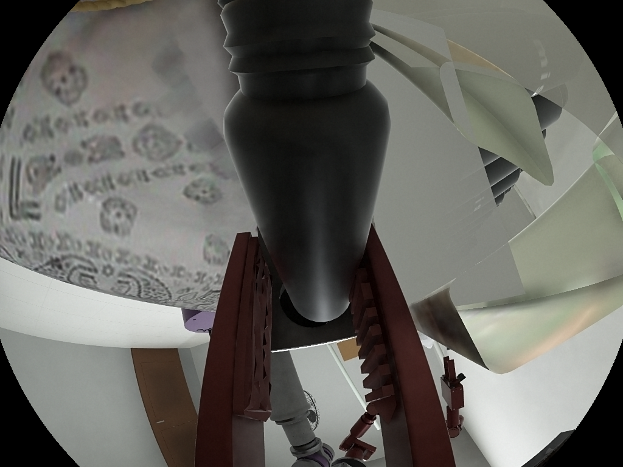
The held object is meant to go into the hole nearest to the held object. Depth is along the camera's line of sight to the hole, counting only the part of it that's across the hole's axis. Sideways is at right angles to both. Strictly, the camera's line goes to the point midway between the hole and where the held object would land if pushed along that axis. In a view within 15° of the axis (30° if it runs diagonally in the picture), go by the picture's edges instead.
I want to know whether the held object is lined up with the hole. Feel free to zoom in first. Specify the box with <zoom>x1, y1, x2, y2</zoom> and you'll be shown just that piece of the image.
<zoom>230, 110, 520, 400</zoom>
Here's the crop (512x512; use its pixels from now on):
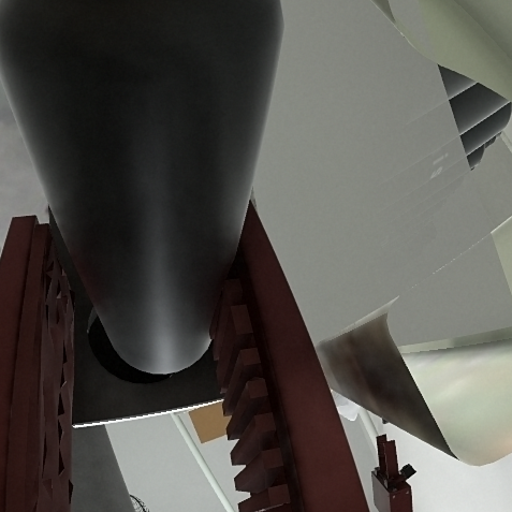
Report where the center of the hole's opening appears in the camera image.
(142, 330)
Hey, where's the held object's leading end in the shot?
(161, 324)
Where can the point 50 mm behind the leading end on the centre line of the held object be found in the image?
(149, 169)
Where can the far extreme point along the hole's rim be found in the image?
(168, 287)
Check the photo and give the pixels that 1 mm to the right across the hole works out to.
4.4
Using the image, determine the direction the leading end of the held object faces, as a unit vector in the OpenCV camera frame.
[0.06, 0.57, 0.82]
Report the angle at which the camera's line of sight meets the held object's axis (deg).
20°
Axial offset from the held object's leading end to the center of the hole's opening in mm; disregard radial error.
4.5 mm
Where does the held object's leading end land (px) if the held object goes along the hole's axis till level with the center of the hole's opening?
(157, 329)
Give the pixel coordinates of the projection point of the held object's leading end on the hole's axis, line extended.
(145, 324)
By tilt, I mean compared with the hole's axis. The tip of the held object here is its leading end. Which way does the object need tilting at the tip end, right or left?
Left
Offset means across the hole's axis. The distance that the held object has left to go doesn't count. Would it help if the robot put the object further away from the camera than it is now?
No
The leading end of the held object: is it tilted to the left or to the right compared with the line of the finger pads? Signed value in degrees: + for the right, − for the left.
1
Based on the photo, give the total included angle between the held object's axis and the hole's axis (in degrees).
12°
